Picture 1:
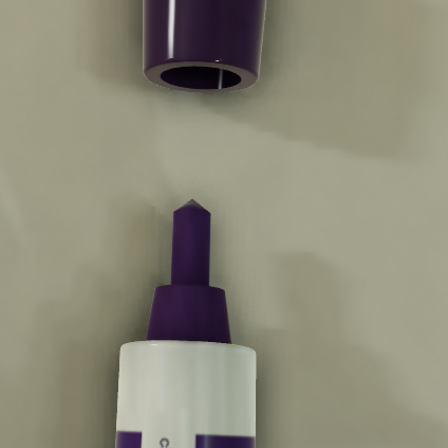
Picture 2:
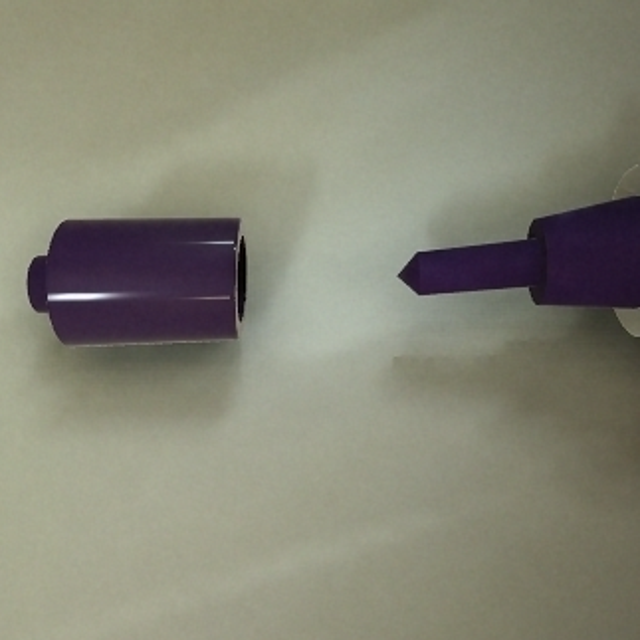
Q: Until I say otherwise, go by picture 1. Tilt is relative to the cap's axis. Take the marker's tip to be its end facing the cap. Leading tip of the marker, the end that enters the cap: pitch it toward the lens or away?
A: Toward the lens
